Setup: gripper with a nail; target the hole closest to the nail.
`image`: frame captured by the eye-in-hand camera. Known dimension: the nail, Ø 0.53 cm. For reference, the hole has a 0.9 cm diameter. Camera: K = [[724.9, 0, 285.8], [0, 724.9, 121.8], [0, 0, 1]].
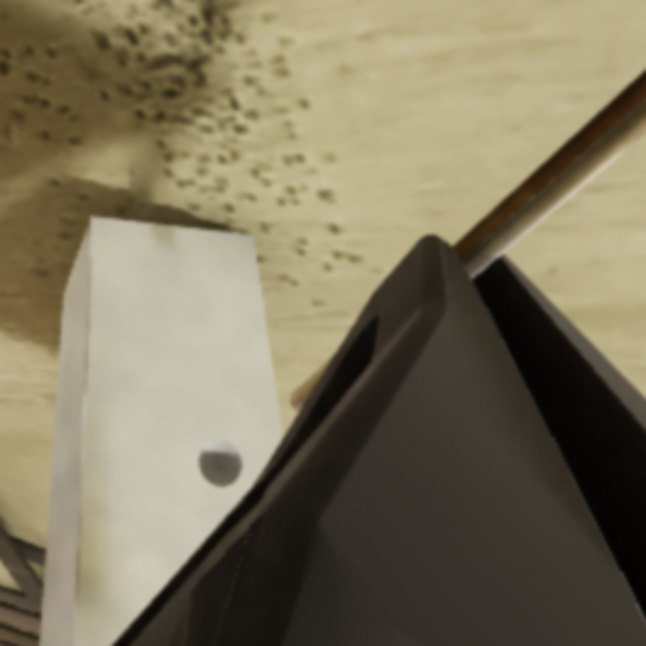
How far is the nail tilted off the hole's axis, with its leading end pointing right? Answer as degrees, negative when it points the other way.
-3
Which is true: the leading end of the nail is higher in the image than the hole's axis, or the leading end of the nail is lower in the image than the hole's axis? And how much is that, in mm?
Lower, 1.3 mm
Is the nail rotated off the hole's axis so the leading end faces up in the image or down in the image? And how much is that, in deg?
Up, 3°
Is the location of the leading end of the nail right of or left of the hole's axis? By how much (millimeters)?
Right, 4.2 mm
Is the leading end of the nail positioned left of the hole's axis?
No
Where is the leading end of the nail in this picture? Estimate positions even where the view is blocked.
(301, 403)
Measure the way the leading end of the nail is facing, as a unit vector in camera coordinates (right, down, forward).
[-0.42, 0.63, 0.65]
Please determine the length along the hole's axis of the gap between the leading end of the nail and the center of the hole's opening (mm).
31.5 mm
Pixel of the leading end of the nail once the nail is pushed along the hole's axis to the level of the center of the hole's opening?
(240, 473)
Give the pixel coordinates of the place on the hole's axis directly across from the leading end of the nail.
(279, 391)
